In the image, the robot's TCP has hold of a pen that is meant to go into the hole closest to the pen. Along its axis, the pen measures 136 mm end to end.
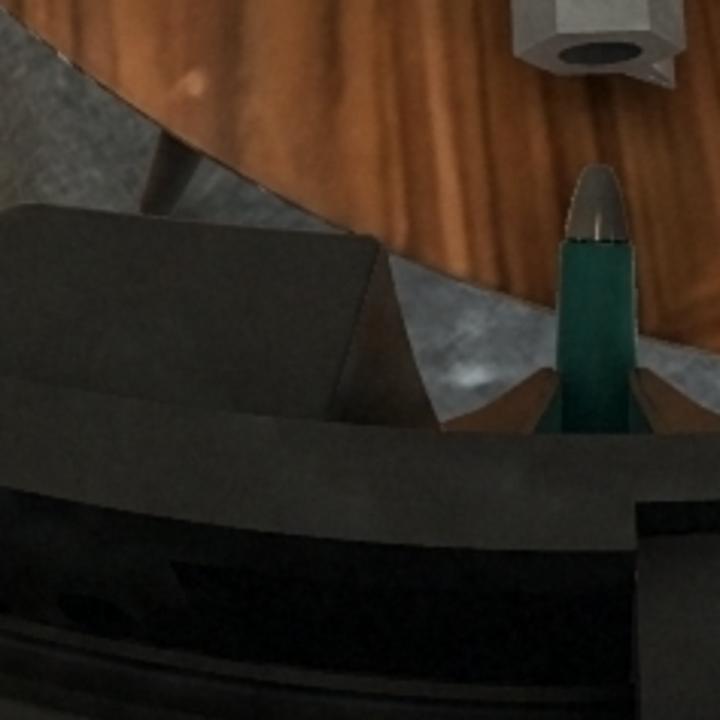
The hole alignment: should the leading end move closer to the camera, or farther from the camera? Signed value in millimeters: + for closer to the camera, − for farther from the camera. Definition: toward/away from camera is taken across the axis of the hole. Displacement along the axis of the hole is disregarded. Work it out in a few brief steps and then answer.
Leading end at [598, 165], hole at [600, 53]
Gap along the axis ≈ 15.4 mm
Pushed straight in, it lands at [592, 58]
Its miss has a component of 3.9 px farther from the camera
Scale that way ≈ 2.02 px/mm
Offset = 3.9 / 2.02 = 1.9 mm
Answer: 1.9
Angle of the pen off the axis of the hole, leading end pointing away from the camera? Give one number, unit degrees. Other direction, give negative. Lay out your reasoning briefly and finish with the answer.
If it were straight, the pen would be seen about 79° from end-on
It's seen about 87° from end-on
Its rear end leans 87 - 79 = 8° farther from the camera, so its leading end points closer to the camera
Answer: -8
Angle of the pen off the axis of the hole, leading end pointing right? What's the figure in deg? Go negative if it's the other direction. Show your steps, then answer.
Leading end at [598, 165]
30 mm back along its center line: [596, 382]
If it were straight, that would be at [611, 384]
The difference has a component of 15.3 px left
At about 7.68 px/mm, that's 15.3 / 7.68 = 2.0 mm
Its rear end leans asin(2.0 / 30) = 4° that way, so its leading end points right
Answer: 4
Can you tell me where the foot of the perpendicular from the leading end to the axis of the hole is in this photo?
[606, 162]
